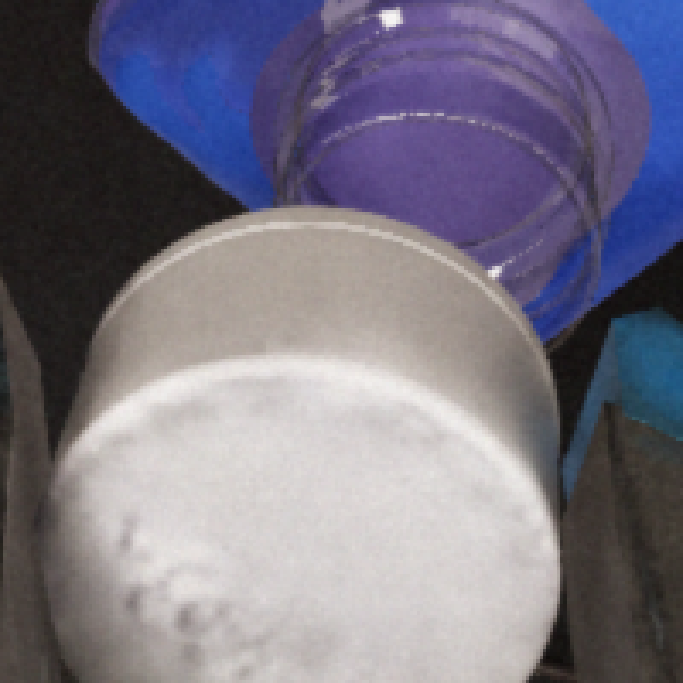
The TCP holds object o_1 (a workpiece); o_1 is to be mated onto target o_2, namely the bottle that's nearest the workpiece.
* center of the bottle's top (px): (435, 259)
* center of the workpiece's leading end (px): (319, 422)
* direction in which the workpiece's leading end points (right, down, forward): [0.02, -0.49, 0.87]
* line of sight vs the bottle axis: 32°
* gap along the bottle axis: 29 mm
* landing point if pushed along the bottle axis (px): (342, 247)
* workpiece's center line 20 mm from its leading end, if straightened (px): (298, 584)

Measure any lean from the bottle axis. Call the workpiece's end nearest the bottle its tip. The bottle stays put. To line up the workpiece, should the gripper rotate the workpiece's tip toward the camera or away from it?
Rotate the tip 5° toward the camera.

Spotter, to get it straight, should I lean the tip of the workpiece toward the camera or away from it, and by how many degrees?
Toward the camera, 5°
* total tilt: 5°
